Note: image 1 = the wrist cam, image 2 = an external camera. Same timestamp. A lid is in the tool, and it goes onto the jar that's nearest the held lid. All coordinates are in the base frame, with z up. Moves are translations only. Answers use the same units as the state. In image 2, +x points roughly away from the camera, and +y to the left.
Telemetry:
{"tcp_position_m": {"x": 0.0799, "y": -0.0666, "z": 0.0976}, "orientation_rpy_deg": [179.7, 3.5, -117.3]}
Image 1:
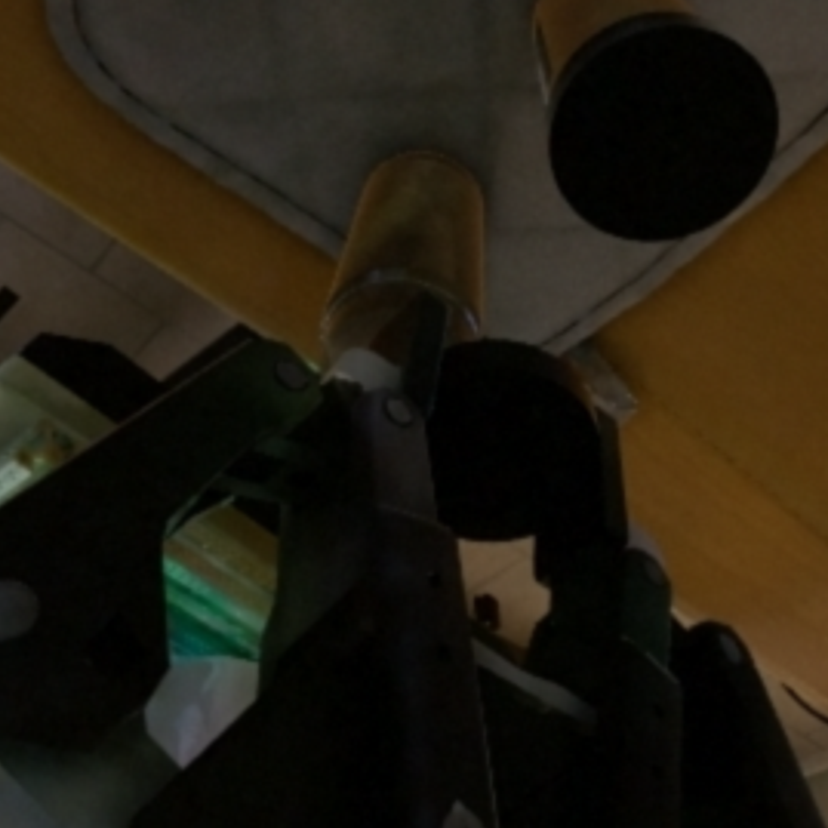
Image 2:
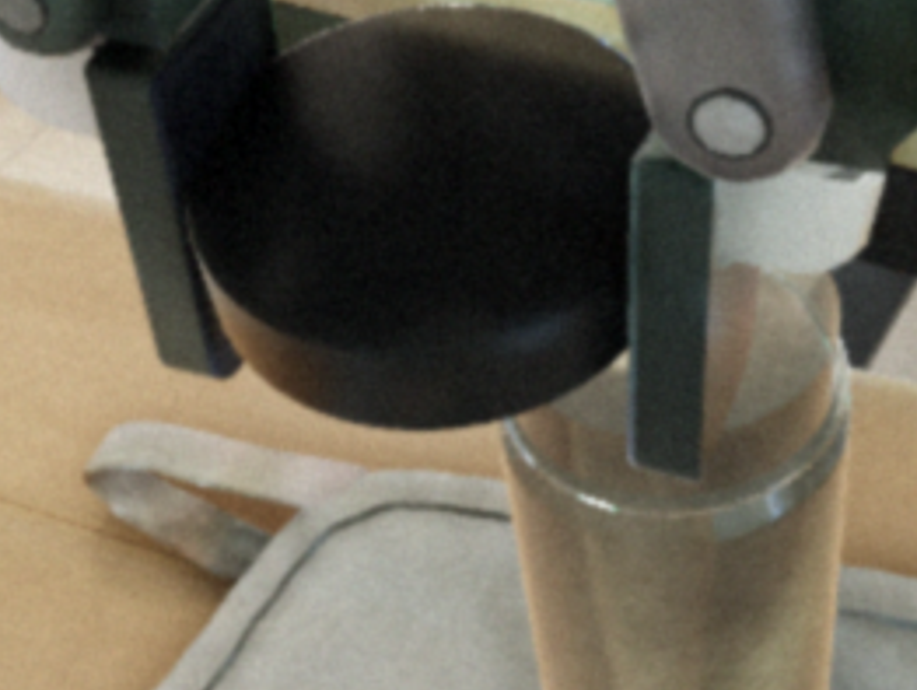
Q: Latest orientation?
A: [179.7, 3.5, -117.3]

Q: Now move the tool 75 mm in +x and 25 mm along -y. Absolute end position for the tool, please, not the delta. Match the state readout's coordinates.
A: {"x": 0.1549, "y": -0.0916, "z": 0.0976}

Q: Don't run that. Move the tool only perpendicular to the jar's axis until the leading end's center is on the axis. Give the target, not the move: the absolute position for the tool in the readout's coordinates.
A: {"x": 0.0843, "y": -0.0880, "z": 0.0976}
